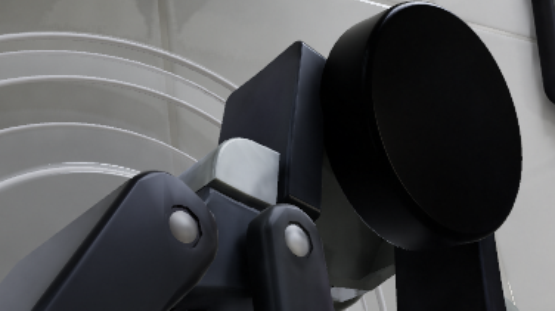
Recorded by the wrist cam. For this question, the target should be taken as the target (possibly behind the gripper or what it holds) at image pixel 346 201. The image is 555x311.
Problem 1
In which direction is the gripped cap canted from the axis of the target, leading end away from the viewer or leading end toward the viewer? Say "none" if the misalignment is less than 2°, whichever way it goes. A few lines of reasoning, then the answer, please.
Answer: Leading end at (405, 130)
10 mm back along its center line: (445, 117)
If it were straight, that would be at (442, 110)
The difference has a component of 0.5 px away from the viewer
At about 3.25 px/mm, that's 0.5 / 3.25 = 0.2 mm
Its back end leans asin(0.2 / 10) = 1° that way, so its leading end points toward the viewer
So: none
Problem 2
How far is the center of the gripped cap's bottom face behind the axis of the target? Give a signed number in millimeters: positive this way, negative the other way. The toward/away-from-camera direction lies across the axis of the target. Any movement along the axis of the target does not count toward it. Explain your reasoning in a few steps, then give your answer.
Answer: Leading end at (405, 130), target at (346, 201)
Gap along the axis ≈ 30.7 mm
Pushed straight on, it lands at (310, 183)
Its miss has a component of 24.4 px toward the viewer
Scale that way ≈ 3.37 px/mm
Offset = 24.4 / 3.37 = 7.2 mm
So: -7.2
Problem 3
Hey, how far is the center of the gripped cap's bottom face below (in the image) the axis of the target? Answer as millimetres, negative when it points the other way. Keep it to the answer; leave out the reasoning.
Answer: -7.0
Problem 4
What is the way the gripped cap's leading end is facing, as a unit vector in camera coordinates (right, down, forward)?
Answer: [-0.73, 0.31, 0.61]
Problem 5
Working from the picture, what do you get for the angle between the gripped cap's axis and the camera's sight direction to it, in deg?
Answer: 51
